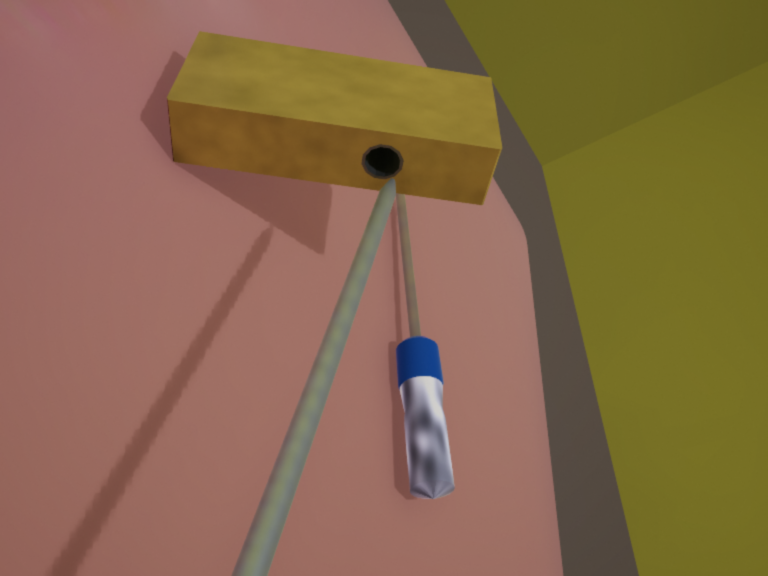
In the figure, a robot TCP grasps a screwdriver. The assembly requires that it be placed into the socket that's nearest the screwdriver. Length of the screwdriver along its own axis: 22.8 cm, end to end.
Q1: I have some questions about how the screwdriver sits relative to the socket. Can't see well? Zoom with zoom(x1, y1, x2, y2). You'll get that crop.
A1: zoom(330, 130, 480, 280)
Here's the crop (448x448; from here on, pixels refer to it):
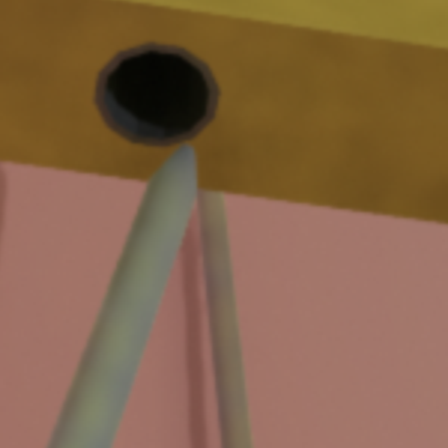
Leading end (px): (185, 152)
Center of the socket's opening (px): (156, 96)
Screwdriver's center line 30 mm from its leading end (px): (121, 331)
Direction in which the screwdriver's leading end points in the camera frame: [0.17, -0.57, 0.81]
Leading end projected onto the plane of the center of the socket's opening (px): (186, 125)
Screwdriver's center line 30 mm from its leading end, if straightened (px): (176, 397)
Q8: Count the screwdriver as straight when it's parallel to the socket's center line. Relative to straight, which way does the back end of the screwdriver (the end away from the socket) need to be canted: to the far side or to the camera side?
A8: Far side
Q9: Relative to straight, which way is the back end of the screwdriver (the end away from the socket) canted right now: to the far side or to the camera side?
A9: Camera side
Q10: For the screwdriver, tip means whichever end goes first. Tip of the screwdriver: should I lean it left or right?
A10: Left.
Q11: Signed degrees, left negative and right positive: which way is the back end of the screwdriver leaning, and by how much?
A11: -8.3°
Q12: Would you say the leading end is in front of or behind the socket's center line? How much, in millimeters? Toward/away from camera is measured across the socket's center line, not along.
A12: Behind, 2.9 mm
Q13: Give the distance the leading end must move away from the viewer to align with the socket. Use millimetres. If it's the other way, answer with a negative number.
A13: -2.9
